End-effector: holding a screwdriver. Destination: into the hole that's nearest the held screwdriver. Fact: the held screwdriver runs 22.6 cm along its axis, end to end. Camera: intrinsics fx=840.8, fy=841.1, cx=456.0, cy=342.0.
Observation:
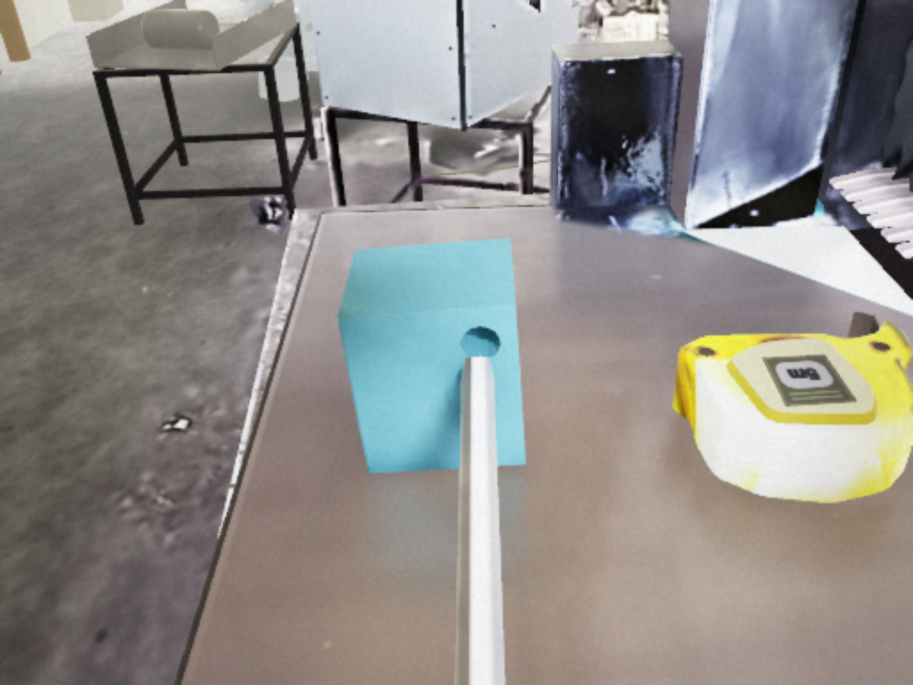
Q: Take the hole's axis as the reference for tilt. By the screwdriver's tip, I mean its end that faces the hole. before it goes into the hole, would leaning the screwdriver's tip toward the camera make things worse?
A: no
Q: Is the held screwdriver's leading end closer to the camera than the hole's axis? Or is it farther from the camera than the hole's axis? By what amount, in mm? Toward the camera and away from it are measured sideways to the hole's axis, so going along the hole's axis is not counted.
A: 3.8 mm farther
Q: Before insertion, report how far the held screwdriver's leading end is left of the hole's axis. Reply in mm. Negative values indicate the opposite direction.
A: 0.7
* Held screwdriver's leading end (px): (477, 357)
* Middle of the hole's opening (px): (480, 343)
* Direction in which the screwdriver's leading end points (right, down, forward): [0.03, -0.52, 0.86]
